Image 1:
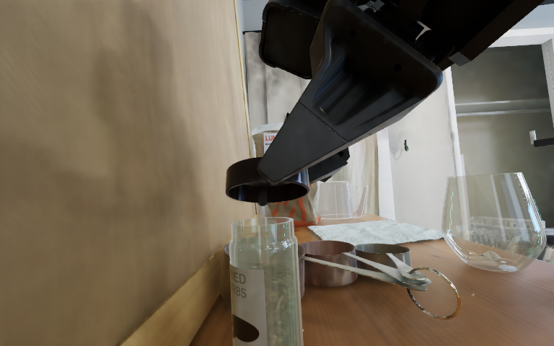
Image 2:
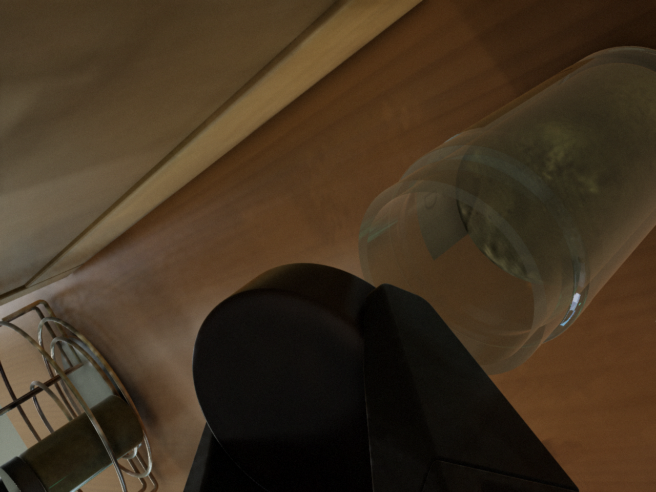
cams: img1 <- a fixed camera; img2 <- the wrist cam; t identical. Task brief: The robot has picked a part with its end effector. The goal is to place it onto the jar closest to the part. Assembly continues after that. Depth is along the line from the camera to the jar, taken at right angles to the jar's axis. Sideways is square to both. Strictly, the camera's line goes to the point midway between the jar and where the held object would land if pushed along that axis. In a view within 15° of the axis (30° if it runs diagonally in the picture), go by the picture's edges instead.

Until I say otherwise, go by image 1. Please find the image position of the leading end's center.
[267, 193]

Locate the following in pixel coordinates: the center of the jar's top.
[262, 220]

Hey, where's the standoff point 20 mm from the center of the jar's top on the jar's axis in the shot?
[260, 188]

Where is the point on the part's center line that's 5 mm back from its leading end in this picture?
[267, 184]

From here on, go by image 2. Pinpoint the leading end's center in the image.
[327, 374]

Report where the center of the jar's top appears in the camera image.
[443, 281]

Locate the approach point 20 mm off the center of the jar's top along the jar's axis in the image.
[372, 341]

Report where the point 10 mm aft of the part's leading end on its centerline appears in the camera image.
[299, 403]

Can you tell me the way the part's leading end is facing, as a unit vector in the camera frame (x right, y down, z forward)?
[0.46, -0.35, 0.82]

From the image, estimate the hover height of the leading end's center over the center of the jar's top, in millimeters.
16.8 mm

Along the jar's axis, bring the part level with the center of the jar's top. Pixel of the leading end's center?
[382, 327]

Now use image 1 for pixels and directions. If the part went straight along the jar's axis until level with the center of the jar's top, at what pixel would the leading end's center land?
[269, 225]

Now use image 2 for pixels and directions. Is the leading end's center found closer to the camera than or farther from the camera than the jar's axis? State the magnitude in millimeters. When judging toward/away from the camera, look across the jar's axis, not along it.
Farther, 21.3 mm

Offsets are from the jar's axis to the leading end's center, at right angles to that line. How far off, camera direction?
21.3 mm too far from the camera.

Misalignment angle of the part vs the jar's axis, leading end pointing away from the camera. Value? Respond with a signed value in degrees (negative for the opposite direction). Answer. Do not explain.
+15

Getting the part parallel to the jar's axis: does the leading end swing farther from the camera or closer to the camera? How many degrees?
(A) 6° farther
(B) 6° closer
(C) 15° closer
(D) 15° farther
C

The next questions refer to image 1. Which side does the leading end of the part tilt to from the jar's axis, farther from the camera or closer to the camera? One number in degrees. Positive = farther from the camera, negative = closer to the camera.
-16

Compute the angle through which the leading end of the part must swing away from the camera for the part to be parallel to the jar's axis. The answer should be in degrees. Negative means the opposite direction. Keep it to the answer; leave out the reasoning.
+16

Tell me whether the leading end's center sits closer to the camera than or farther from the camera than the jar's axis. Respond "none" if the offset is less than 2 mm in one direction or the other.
Closer

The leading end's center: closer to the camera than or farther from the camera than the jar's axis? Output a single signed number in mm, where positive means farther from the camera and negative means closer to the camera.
-21.0
